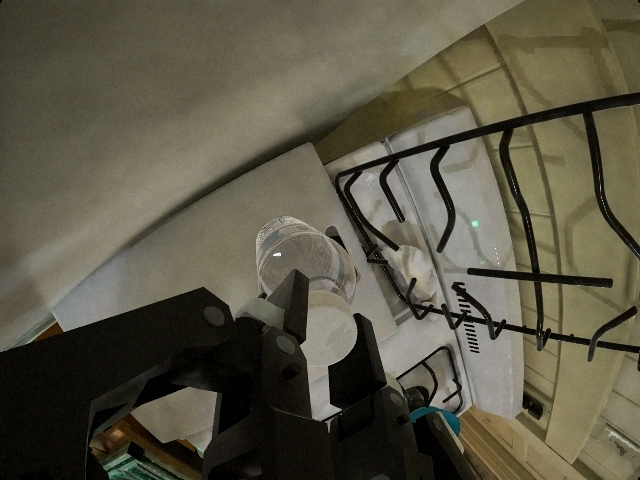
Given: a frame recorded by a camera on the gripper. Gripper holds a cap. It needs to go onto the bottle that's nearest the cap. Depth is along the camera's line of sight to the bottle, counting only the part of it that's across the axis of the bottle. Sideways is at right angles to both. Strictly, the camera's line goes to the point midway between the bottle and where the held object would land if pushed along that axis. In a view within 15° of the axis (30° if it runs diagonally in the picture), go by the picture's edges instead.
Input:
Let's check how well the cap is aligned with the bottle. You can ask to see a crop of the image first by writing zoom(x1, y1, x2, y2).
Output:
zoom(230, 230, 410, 410)
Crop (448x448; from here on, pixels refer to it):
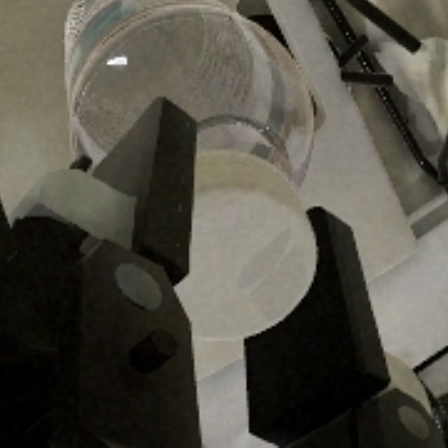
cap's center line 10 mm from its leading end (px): [223, 261]
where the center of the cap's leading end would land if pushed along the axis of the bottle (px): [182, 164]
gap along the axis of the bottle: 30.8 mm
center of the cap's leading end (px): [215, 230]
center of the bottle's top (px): [225, 182]
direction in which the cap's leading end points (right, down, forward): [-0.12, -0.19, 0.97]
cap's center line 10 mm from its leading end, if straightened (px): [230, 259]
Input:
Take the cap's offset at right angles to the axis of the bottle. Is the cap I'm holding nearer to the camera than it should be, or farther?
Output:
It's nearer than it should be.
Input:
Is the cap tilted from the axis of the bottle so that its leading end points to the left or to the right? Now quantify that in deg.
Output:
right, 6.2 degrees
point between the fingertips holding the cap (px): [222, 195]
